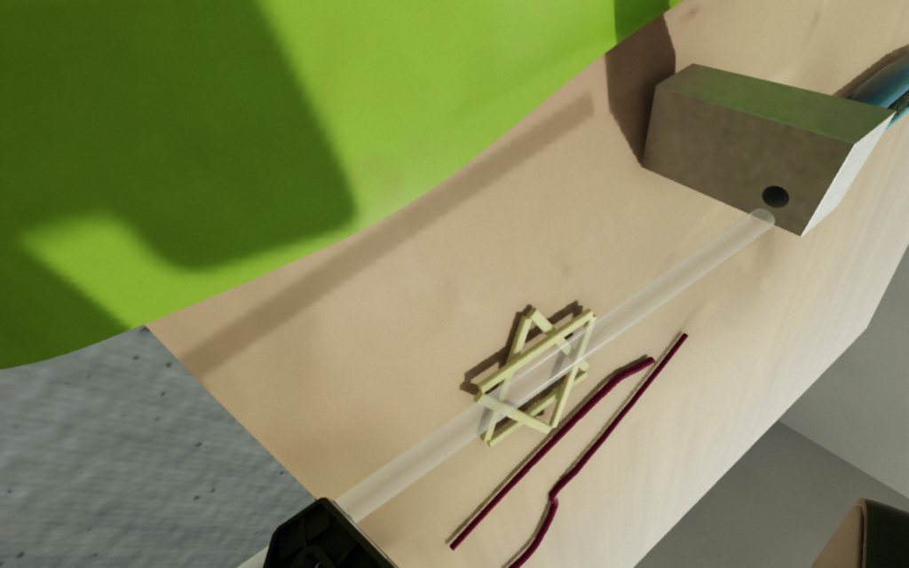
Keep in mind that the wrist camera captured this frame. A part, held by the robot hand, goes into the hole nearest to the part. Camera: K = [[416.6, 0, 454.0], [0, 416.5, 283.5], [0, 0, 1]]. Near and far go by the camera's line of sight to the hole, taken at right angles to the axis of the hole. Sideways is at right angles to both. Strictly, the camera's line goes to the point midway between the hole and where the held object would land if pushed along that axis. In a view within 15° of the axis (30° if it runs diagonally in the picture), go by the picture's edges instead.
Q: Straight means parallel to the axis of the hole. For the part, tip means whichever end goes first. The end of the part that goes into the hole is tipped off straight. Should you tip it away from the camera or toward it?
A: away

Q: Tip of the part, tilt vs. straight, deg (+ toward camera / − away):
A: 3°

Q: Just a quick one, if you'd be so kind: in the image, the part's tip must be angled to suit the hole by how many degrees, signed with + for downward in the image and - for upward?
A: -3°

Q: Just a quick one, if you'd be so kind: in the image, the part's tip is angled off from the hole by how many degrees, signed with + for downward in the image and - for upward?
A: +3°

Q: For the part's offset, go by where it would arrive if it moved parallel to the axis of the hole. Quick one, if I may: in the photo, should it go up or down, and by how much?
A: Up, 2.8 mm

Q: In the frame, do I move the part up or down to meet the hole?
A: up

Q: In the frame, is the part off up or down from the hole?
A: down
